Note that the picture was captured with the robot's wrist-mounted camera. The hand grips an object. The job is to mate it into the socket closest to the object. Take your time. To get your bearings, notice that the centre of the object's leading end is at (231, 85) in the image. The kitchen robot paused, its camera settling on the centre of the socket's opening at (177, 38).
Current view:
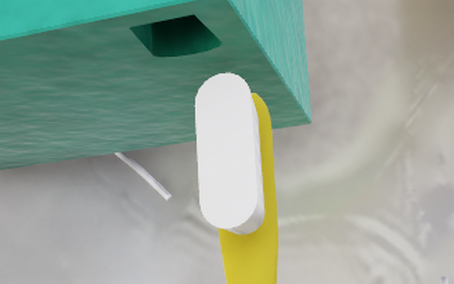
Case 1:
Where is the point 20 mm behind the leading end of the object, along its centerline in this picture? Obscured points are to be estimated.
(238, 184)
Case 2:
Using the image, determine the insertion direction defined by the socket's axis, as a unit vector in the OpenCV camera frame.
[-0.07, -0.99, 0.09]
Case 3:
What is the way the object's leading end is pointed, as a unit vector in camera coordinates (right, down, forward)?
[-0.06, -0.98, 0.21]
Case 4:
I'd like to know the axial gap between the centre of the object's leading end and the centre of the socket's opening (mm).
8.6
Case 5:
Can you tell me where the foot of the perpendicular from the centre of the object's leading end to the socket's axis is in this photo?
(180, 82)
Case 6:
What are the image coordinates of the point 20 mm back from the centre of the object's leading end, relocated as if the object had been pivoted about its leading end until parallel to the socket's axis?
(238, 188)
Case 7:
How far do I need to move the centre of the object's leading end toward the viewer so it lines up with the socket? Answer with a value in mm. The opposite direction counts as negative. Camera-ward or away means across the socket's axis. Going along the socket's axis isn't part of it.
3.2
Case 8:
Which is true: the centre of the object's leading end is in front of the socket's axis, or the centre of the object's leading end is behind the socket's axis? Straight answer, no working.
behind
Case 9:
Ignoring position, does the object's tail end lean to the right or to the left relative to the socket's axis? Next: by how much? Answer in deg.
1° left
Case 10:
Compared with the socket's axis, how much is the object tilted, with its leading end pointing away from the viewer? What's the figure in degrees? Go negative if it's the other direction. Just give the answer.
7
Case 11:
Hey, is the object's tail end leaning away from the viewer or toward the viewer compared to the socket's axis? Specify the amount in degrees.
7° toward
